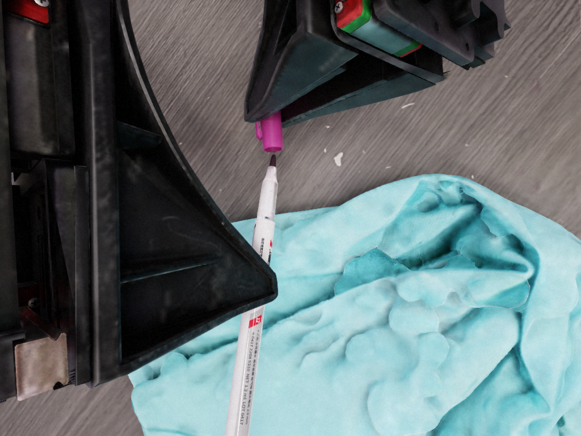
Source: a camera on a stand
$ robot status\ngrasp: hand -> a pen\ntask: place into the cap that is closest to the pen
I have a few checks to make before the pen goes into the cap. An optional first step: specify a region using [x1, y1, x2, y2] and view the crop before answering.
[230, 120, 330, 220]
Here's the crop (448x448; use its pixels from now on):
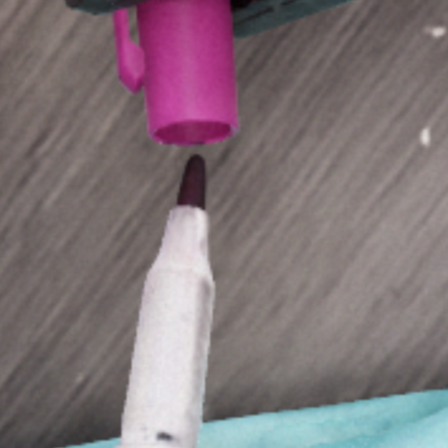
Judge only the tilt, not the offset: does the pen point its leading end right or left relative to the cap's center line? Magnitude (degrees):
Right, 11.1°
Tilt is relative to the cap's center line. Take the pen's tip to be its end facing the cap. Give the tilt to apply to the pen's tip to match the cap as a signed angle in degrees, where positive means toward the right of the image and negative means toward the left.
-11.1°
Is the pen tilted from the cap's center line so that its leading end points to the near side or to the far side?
Far side
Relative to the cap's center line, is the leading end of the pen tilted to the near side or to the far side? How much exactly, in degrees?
Far side, 11.1°
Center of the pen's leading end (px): (197, 155)
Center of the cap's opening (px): (193, 133)
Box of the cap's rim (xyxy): [155, 122, 231, 144]
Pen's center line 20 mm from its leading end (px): (176, 315)
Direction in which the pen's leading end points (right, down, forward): [0.11, -0.96, 0.25]
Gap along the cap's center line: 3 mm
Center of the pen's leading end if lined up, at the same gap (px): (195, 156)
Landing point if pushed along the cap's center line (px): (195, 132)
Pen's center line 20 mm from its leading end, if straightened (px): (210, 323)
